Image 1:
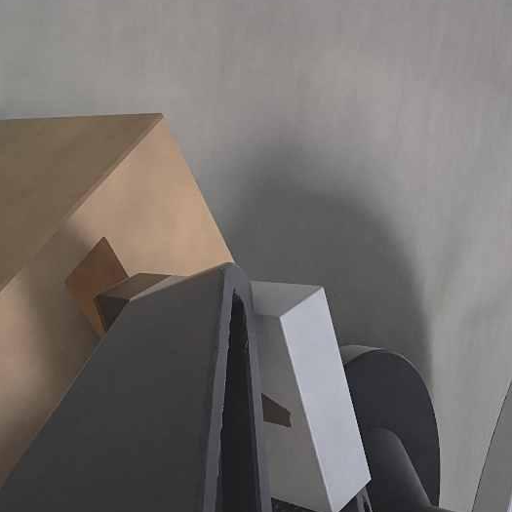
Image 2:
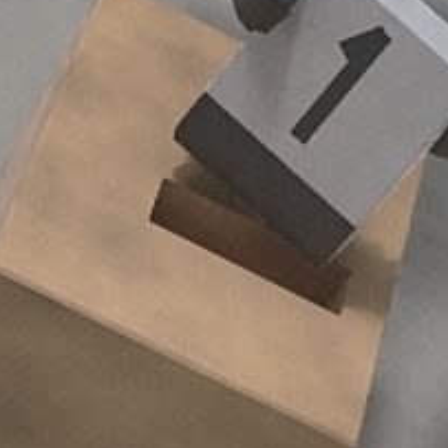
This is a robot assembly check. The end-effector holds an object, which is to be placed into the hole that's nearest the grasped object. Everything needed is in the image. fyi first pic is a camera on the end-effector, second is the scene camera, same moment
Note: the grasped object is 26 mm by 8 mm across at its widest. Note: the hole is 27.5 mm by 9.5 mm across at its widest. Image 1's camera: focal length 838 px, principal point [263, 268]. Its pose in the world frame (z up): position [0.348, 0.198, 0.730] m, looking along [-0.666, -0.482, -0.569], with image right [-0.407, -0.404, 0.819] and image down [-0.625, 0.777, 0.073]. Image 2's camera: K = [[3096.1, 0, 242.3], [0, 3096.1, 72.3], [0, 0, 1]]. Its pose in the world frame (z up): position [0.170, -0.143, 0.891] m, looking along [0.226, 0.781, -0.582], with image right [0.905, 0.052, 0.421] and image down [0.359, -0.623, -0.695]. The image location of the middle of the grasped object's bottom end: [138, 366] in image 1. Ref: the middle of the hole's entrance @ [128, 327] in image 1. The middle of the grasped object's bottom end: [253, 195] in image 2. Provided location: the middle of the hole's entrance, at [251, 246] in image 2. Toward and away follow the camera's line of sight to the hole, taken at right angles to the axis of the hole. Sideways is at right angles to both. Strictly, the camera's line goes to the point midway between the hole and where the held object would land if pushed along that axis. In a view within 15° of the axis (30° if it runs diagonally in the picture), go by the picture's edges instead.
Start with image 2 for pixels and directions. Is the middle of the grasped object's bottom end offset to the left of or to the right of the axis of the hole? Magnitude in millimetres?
3.2 mm left
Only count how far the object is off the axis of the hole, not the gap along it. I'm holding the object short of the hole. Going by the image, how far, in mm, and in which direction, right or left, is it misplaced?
3.2 mm, left
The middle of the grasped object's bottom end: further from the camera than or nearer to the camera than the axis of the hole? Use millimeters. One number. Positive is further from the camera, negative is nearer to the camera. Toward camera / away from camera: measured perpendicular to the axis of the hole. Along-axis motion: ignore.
4.1
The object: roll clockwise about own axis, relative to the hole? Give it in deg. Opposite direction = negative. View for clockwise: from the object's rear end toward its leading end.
18
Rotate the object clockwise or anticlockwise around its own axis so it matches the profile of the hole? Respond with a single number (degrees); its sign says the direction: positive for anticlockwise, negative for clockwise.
18
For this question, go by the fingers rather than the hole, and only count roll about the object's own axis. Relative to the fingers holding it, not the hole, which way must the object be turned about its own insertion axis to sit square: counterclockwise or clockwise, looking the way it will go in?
Counterclockwise
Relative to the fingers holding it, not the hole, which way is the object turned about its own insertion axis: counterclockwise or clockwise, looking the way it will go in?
Clockwise
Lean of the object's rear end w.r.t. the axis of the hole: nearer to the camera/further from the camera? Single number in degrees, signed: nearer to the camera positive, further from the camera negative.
-7
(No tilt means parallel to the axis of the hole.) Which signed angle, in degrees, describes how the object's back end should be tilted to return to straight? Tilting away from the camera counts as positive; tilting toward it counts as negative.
-7°
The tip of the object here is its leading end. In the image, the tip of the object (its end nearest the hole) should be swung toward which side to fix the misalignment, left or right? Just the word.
right
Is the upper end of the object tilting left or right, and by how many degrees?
Right, 6 degrees
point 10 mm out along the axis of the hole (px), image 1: [180, 336]
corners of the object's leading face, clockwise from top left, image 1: [88, 295], [131, 272], [182, 429], [144, 457]
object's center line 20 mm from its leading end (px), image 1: [236, 385]
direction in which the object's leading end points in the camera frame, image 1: [-0.72, -0.04, 0.69]
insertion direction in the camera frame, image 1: [-0.82, -0.07, 0.57]
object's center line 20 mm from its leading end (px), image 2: [340, 90]
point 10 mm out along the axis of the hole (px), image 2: [284, 193]
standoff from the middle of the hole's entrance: 3.9 mm
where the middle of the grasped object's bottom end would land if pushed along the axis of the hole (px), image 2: [240, 216]
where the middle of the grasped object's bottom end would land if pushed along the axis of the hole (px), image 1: [118, 362]
